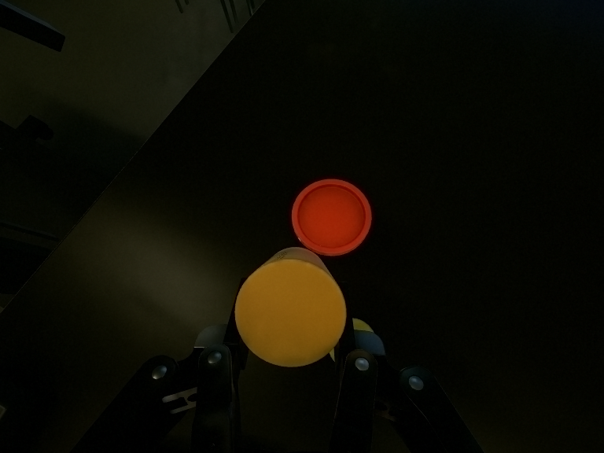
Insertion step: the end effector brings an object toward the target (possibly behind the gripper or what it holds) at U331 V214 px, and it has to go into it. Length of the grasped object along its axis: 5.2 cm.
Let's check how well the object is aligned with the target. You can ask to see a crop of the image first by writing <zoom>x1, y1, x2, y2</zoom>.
<zoom>190, 120, 510, 440</zoom>
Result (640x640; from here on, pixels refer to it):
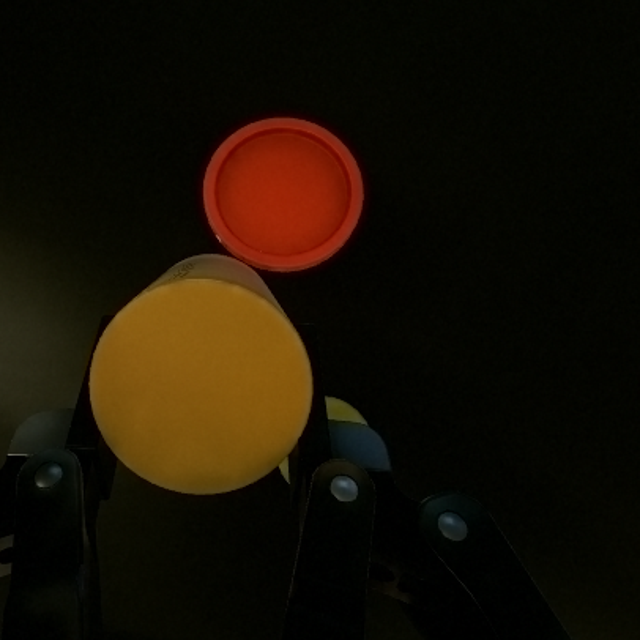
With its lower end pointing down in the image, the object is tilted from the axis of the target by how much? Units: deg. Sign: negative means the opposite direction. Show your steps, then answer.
Lower end at (211, 315)
50 mm back along its center line: (201, 385)
If it were straight, that would be at (192, 285)
The difference has a component of 97.8 px down in the image
At about 4.85 px/mm, that's 97.8 / 4.85 = 20.2 mm
Its upper end leans asin(20.2 / 50) = 24° that way, so its lower end points up in the image
=> -24
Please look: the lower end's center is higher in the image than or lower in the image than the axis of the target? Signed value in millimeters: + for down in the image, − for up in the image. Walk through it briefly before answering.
Lower end at (211, 315), target at (282, 188)
Gap along the axis ≈ 11.5 mm
Pushed straight in, it lands at (214, 320)
Its miss has a component of 130.7 px down in the image
Scale that way ≈ 2.99 px/mm
Offset = 130.7 / 2.99 = 43.7 mm
=> 43.7
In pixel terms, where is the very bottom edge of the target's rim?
(284, 255)
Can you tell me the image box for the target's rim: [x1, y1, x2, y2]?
[214, 127, 351, 254]
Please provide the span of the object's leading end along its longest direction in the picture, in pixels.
127 px
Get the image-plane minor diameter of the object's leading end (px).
123 px
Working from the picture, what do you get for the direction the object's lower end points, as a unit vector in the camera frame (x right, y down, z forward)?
[0.02, -0.11, 0.99]
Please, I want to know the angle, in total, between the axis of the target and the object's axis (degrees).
24 degrees
